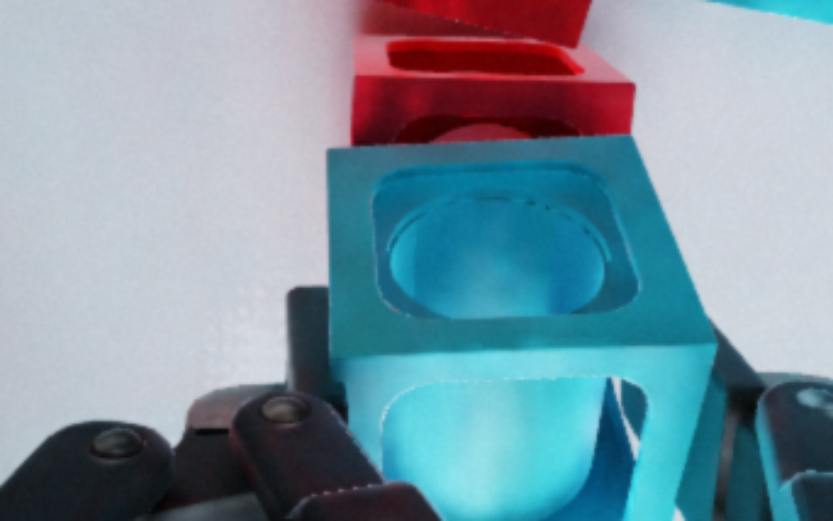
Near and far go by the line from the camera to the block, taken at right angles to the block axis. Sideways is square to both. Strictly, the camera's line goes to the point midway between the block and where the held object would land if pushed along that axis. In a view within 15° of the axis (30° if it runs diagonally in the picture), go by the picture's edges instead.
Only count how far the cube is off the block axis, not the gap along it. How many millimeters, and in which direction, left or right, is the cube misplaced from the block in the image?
4.8 mm, left
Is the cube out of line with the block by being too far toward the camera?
No
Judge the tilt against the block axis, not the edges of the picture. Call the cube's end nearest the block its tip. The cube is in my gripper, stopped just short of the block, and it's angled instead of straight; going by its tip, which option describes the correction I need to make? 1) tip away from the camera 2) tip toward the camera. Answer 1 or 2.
1
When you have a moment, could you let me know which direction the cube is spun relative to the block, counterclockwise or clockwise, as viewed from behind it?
Counterclockwise
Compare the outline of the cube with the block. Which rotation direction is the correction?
Clockwise
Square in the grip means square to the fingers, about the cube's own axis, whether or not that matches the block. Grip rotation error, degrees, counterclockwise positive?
+2°
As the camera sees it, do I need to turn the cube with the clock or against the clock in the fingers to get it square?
with
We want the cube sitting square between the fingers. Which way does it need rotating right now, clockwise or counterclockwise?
It needs rotating clockwise, by 2°.
